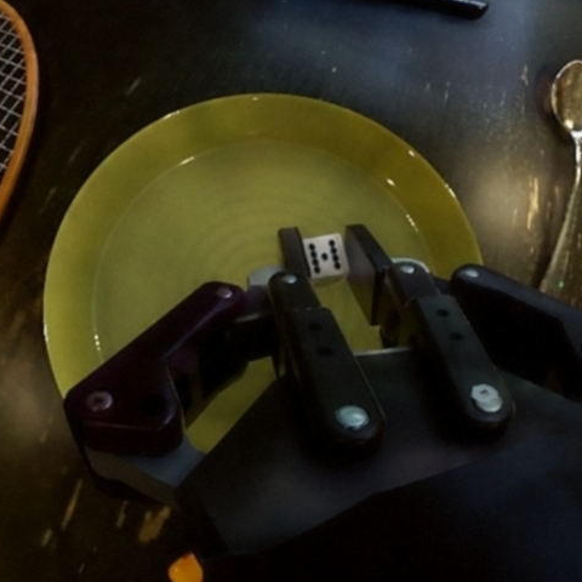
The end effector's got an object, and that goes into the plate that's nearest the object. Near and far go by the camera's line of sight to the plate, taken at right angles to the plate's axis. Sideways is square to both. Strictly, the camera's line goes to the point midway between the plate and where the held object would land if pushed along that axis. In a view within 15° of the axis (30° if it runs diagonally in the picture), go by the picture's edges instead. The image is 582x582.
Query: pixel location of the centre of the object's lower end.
(318, 269)

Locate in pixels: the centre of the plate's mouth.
(272, 288)

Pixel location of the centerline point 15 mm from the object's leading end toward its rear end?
(324, 257)

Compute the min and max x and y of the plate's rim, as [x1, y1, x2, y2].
[54, 102, 478, 516]

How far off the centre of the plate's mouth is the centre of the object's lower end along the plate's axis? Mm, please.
Hard to tell when looking along the axis: roughly 0 to 11 mm. A side view would help.

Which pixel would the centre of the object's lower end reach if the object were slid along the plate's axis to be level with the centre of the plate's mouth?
(316, 271)

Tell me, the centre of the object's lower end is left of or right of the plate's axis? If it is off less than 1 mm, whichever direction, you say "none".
right

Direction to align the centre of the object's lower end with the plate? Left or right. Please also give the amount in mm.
left, 13.1 mm

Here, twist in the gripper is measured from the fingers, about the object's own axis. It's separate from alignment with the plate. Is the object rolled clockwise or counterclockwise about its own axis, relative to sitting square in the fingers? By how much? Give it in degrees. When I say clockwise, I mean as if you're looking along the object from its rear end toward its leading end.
counterclockwise, 8 deg

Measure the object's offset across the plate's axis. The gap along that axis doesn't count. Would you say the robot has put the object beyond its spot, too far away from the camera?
Yes

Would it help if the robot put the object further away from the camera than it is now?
No
